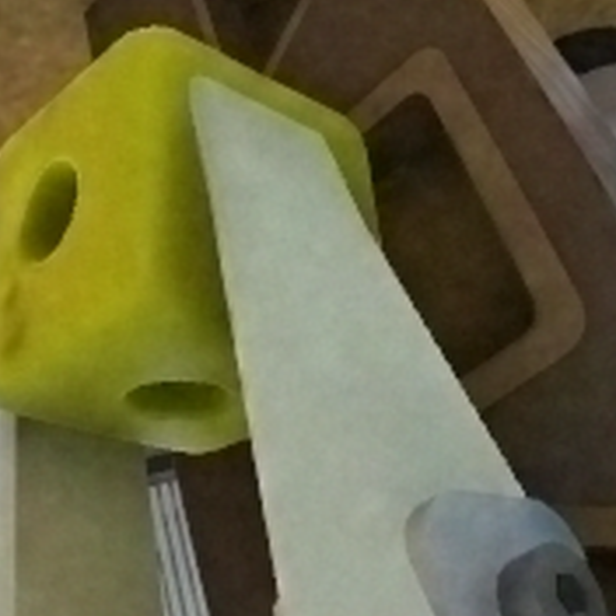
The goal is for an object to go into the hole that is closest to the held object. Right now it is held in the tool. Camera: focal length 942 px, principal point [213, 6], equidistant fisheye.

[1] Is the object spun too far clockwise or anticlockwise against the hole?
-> clockwise

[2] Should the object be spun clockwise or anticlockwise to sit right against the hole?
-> anticlockwise

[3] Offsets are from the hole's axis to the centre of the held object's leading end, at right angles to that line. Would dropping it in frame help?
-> No

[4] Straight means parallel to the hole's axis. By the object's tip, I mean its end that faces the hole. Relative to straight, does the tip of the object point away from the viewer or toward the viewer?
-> toward

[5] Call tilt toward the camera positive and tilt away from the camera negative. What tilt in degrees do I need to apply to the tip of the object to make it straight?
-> -5°

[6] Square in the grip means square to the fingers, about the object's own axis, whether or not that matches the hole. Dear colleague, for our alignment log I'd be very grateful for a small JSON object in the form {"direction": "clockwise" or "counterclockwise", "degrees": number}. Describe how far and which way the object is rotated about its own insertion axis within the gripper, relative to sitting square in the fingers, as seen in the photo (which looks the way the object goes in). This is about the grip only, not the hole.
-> {"direction": "clockwise", "degrees": 11}

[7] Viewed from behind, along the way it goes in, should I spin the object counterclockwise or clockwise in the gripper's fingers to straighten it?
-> counterclockwise

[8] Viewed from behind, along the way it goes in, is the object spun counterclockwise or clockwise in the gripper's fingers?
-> clockwise

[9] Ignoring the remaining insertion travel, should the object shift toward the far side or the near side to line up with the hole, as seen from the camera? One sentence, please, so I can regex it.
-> It should shift toward the near side.

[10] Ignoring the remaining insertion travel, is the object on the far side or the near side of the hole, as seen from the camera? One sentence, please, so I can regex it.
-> It is on the far side.

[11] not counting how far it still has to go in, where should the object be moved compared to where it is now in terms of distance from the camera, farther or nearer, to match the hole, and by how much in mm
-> nearer, 4.1 mm
